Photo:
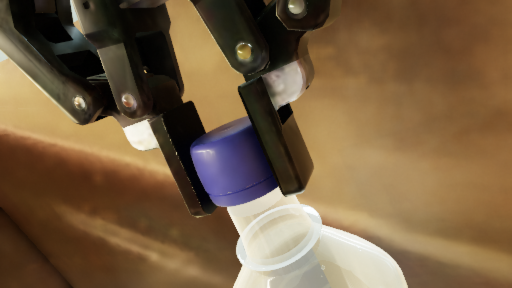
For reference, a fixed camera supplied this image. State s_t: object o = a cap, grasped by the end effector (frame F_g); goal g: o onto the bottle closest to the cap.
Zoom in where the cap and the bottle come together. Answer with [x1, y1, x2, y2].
[190, 100, 330, 240]
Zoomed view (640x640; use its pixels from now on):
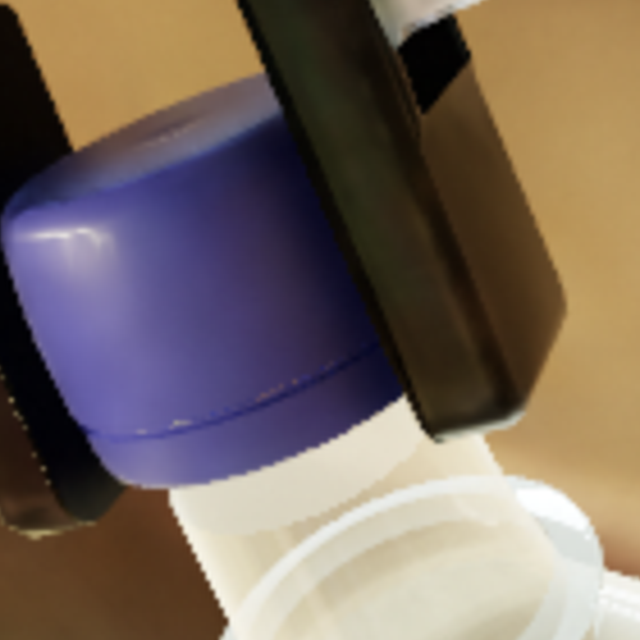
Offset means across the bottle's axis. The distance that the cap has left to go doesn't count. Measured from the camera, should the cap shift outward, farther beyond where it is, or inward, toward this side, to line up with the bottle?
Inward
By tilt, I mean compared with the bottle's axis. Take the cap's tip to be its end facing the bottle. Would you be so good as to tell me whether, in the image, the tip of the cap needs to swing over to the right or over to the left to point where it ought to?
It needs to swing 4° over to the right.
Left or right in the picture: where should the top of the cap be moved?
Left
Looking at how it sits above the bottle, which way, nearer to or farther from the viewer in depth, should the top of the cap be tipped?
Toward the viewer
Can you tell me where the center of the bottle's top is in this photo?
x=306, y=431
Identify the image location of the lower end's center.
x=284, y=392
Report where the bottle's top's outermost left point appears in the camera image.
x=170, y=504
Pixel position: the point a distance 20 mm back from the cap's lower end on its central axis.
x=180, y=154
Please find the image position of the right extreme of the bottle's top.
x=441, y=360
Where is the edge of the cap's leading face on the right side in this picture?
x=458, y=314
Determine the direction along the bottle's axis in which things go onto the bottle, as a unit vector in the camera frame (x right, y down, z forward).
[0.41, 0.83, 0.37]
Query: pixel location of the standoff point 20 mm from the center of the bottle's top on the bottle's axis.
x=192, y=212
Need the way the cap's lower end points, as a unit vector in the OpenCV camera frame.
[0.38, 0.90, 0.22]
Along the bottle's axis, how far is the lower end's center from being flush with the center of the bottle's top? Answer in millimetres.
2.9 mm
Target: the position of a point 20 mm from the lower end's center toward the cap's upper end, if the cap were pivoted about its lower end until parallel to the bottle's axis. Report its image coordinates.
x=169, y=172
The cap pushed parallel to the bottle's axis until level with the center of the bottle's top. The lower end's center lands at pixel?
x=300, y=422
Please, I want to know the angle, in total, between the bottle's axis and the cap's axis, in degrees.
10°
